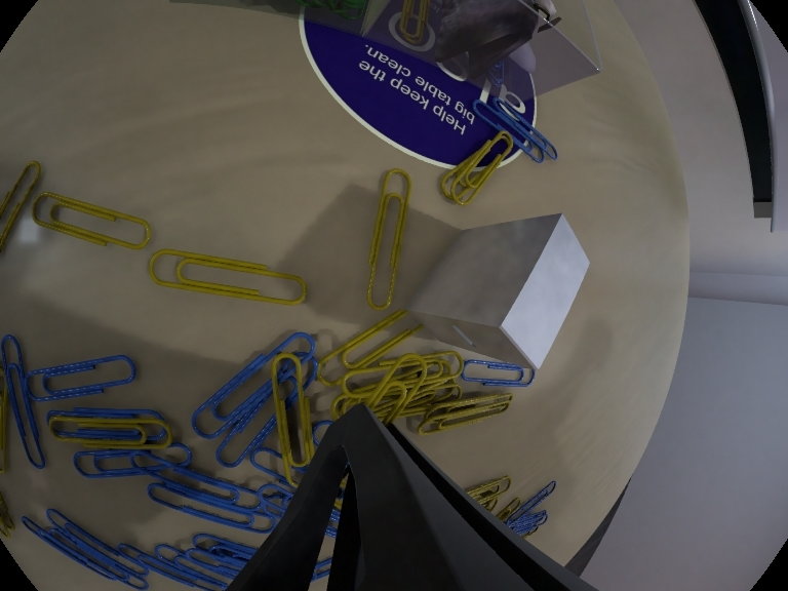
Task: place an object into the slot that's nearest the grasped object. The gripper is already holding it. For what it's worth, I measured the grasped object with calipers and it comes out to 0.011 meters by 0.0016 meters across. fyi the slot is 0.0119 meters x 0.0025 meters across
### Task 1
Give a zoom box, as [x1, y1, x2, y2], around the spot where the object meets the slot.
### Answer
[330, 260, 520, 450]
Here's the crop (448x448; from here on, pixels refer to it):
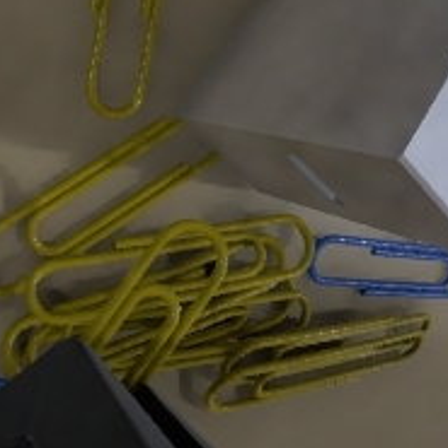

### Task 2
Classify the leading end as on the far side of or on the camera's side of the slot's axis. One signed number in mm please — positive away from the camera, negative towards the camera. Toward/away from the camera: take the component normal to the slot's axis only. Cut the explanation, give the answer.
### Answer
-1

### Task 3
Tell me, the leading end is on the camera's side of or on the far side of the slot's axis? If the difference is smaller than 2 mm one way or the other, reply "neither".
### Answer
neither

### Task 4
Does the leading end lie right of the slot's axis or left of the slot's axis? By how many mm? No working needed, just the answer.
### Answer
left, 8 mm

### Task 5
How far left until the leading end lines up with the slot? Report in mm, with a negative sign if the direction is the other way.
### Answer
-8

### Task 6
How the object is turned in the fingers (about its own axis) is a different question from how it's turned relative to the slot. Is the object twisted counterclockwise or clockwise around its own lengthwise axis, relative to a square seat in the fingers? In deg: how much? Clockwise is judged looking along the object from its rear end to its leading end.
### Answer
counterclockwise, 8.0°

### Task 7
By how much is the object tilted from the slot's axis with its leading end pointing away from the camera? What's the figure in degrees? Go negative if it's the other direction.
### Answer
0.6

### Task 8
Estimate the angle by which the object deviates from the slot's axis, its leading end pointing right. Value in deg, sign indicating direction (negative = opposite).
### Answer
-0.3

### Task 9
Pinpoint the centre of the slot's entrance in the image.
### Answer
[316, 181]

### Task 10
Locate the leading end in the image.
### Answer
[213, 226]

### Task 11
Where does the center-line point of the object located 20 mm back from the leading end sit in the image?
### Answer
[118, 356]

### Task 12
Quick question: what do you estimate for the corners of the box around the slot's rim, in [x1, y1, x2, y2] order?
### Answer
[286, 154, 345, 206]

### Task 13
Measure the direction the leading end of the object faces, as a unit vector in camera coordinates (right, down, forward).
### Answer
[0.59, -0.77, 0.25]

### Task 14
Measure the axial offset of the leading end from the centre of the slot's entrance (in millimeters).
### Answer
13 mm

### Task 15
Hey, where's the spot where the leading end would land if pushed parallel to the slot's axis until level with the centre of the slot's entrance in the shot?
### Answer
[269, 147]
